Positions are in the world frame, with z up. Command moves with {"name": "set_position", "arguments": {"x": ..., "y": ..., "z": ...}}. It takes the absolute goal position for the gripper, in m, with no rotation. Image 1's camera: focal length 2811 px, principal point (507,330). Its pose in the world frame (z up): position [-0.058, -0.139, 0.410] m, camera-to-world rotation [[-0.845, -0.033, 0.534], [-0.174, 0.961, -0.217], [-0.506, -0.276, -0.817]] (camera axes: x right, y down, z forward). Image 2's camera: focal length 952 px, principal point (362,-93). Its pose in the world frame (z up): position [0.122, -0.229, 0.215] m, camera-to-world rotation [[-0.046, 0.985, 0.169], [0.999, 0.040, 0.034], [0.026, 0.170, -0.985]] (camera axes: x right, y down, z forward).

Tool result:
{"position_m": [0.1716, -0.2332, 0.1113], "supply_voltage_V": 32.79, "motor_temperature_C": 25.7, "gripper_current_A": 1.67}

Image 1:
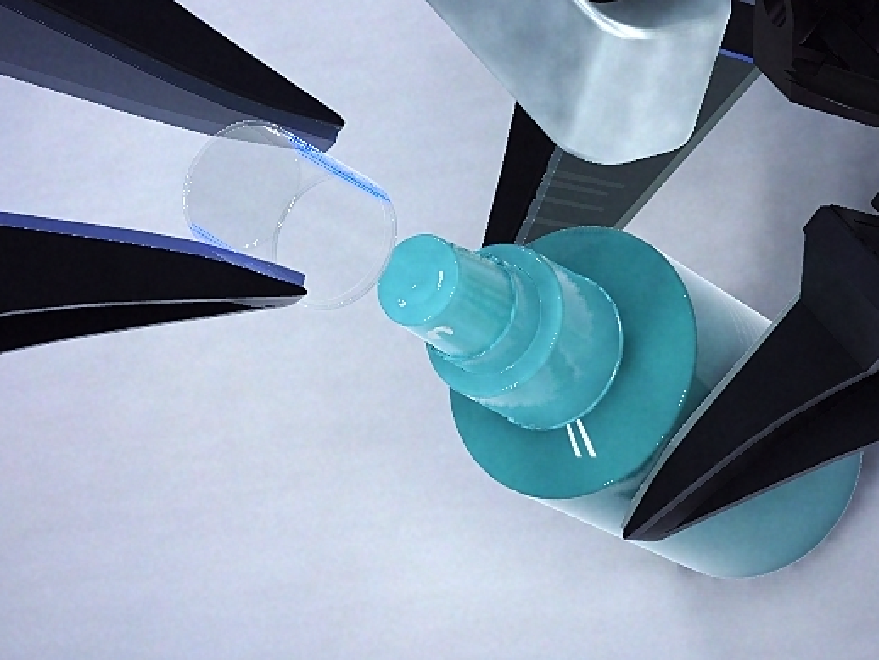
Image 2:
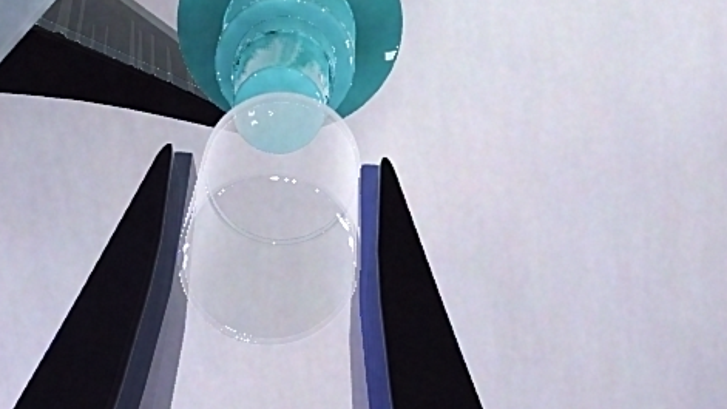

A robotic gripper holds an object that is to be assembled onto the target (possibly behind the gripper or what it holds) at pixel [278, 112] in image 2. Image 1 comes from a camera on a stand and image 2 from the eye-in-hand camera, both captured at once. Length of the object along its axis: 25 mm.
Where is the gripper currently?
[0.1716, -0.2332, 0.1113]
